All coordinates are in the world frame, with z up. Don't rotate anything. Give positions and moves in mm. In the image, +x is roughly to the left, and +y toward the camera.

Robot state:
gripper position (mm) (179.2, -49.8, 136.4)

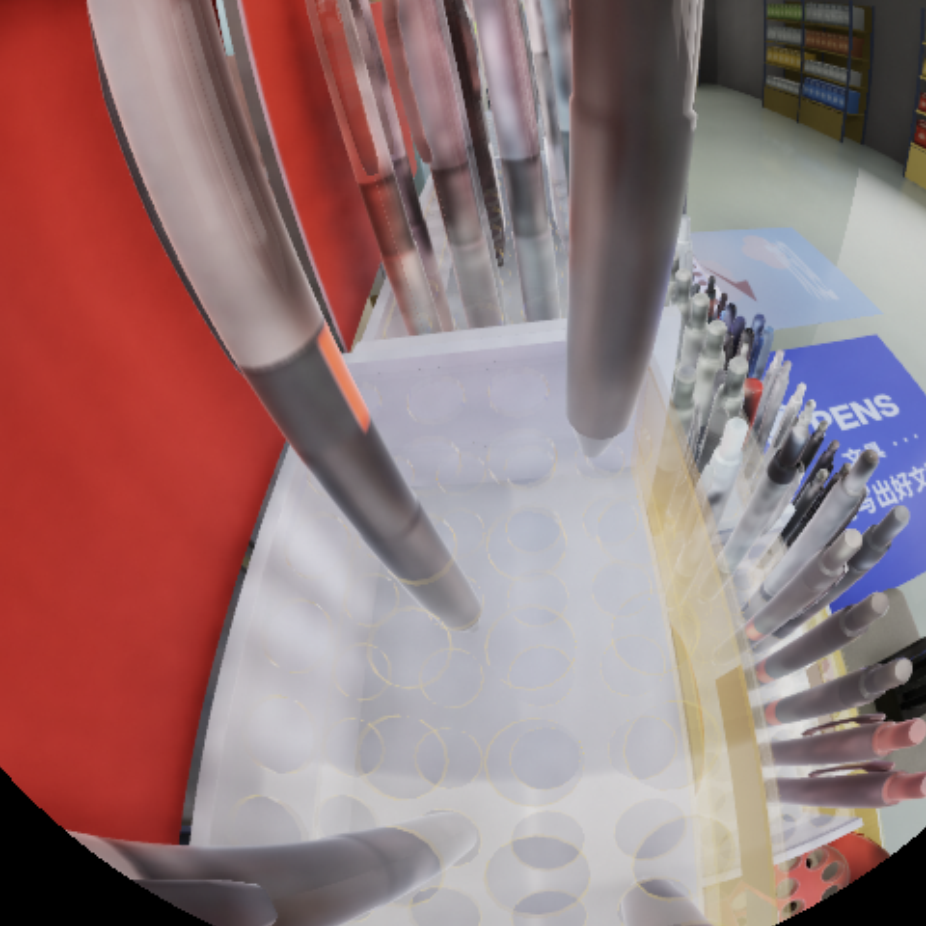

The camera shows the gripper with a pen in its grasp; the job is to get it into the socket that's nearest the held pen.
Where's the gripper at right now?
(179.2, -49.8, 136.4)
